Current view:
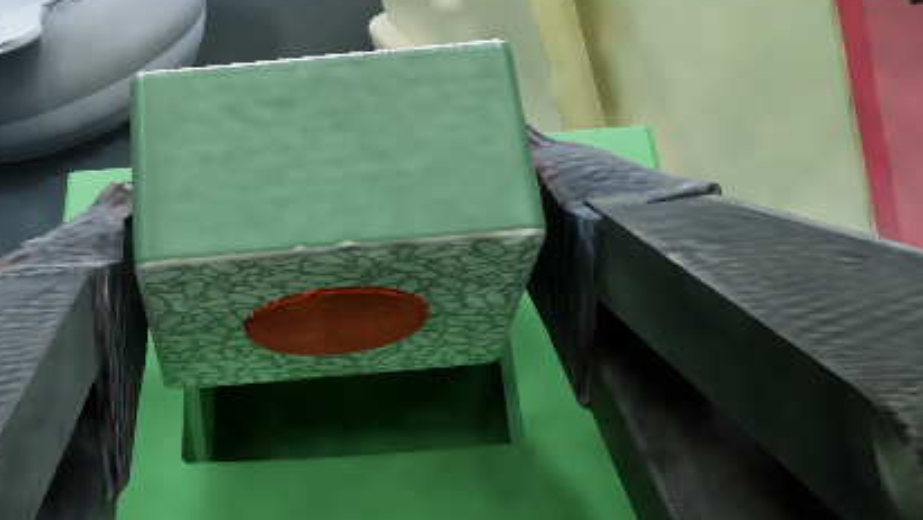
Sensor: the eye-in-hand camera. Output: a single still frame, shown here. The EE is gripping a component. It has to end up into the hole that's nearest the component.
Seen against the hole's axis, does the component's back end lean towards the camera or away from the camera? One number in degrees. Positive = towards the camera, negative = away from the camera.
12
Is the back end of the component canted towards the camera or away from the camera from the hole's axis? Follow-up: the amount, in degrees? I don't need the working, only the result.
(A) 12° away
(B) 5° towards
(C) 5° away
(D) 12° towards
D
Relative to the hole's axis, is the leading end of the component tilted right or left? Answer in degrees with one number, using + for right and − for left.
-4
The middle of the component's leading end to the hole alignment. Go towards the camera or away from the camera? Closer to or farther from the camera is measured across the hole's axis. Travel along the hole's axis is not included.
Towards
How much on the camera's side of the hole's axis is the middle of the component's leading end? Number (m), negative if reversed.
-0.0051
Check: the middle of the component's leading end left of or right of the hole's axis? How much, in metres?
0.0013 m left
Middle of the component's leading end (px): (323, 286)
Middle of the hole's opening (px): (347, 362)
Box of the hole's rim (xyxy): [181, 266, 525, 467]
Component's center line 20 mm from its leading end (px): (323, 218)
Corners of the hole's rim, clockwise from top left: (187, 289), (499, 266), (525, 444), (181, 467)
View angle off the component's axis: 20°
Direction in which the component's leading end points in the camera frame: [0.02, 0.52, 0.85]
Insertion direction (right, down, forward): [0.11, 0.68, 0.73]
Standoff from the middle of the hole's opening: 0.0093 m
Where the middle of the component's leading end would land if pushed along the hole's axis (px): (330, 326)
